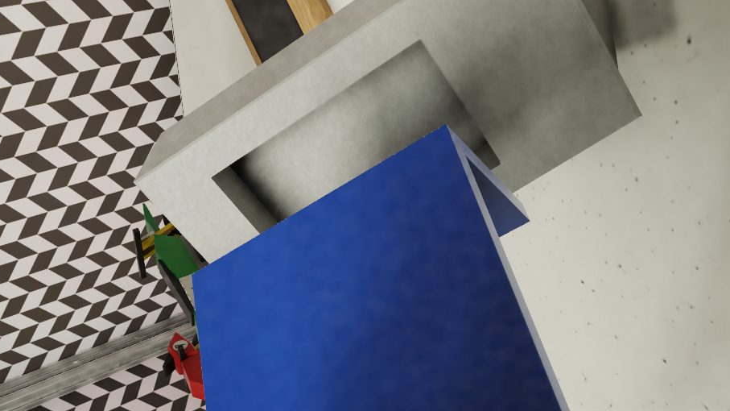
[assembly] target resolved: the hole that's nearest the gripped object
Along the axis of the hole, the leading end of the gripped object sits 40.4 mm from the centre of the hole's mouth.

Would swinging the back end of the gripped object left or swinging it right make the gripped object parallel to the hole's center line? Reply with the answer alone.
Left
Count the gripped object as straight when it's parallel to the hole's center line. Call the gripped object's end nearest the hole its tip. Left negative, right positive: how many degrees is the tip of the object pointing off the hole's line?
-9.6°
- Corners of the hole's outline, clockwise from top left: [210, 177], [420, 38], [501, 163], [303, 284]
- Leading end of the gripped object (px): [362, 237]
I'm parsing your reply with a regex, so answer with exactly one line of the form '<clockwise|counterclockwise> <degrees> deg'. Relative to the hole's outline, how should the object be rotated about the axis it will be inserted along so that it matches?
clockwise 2.6 deg
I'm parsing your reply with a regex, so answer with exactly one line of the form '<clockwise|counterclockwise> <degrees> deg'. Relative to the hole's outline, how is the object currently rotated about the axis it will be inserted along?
counterclockwise 2.6 deg
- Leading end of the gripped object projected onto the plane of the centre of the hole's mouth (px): [357, 170]
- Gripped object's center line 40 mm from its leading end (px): [403, 384]
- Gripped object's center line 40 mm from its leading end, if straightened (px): [369, 335]
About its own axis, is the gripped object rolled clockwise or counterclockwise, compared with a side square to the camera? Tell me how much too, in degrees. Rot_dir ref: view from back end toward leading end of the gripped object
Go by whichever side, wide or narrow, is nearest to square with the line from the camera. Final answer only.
Counterclockwise, 24.8°
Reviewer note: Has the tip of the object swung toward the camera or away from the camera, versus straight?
The tip has swung 27.9° toward the camera.
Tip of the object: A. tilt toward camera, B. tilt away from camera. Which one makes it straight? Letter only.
B
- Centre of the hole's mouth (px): [357, 170]
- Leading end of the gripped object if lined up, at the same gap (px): [362, 237]
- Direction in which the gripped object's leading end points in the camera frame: [-0.25, -0.78, 0.58]
